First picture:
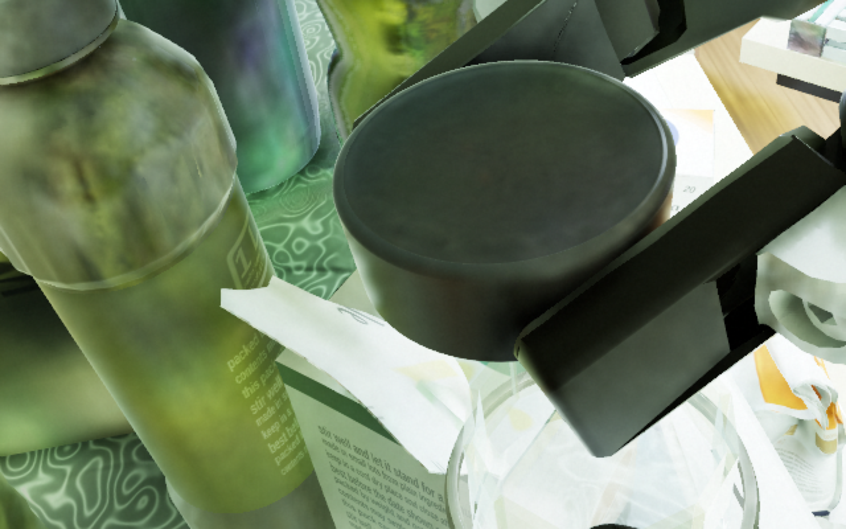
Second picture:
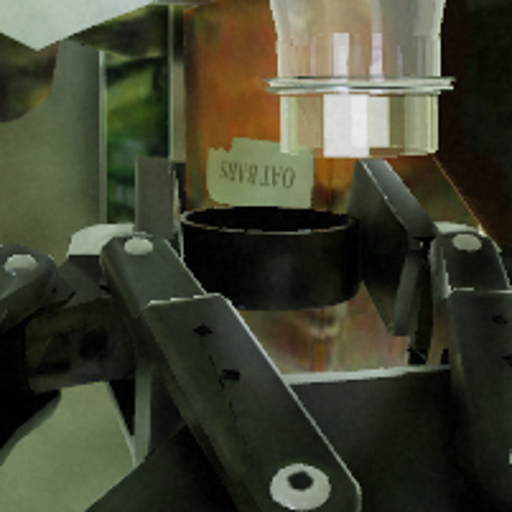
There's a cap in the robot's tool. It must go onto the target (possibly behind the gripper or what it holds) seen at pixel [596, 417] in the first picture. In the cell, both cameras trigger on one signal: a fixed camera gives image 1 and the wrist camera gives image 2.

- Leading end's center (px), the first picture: [509, 246]
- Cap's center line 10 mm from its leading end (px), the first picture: [502, 187]
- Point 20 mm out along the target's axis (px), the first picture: [594, 309]
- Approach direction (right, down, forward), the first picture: [0.14, 0.70, 0.70]
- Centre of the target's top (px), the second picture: [359, 151]
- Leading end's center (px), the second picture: [268, 216]
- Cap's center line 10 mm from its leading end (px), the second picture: [267, 264]
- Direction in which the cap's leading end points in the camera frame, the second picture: [-0.01, -1.00, -0.03]
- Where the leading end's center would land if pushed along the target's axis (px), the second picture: [268, 153]
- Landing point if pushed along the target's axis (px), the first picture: [517, 315]
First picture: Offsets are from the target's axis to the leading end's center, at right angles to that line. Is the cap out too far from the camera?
Yes
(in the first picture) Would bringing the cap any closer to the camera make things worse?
No
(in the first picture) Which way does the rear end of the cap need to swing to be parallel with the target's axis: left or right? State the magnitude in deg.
1° right
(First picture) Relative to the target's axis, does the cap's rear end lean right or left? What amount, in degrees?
1° left
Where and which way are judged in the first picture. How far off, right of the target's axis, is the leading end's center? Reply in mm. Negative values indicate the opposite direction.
-9.3
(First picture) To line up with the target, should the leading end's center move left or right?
Right
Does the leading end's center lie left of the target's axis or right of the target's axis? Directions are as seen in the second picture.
Left
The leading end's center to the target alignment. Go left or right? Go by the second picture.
Right
